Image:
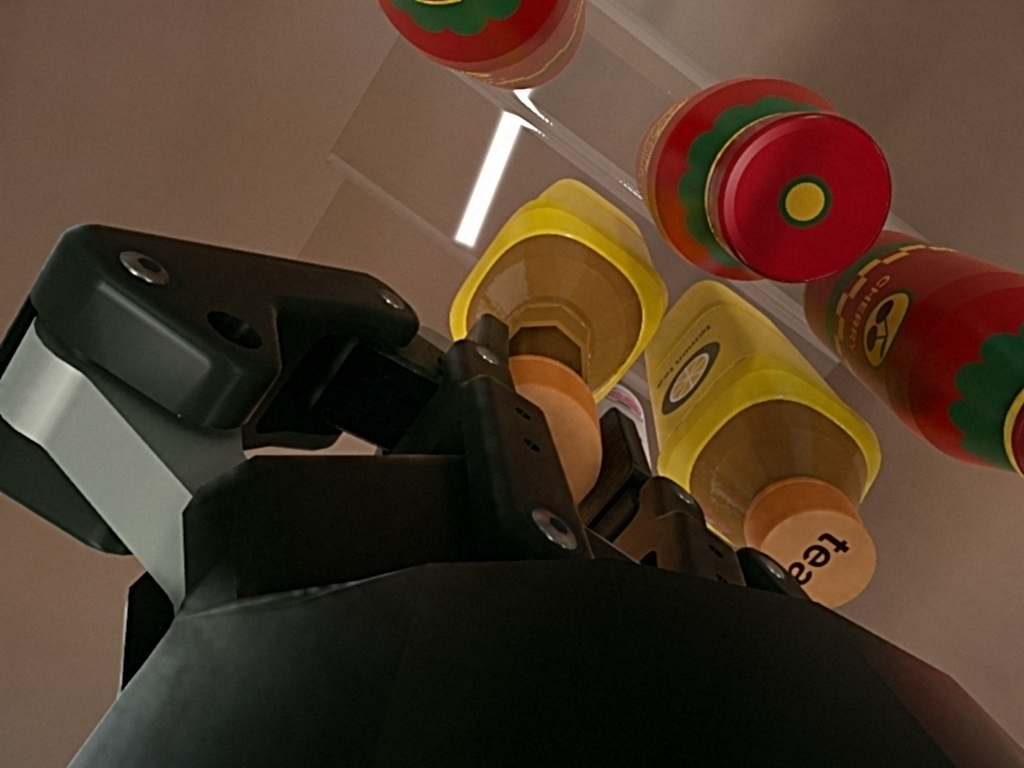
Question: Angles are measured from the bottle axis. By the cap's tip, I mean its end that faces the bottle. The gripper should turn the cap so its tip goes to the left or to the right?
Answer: So the tip goes to the right.
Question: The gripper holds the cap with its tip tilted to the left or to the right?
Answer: The tip is tilted to the left.
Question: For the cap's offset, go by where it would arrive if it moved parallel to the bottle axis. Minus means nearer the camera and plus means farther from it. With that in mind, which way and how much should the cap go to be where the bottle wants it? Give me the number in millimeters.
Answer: -3.7 mm
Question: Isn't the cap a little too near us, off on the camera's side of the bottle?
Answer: No
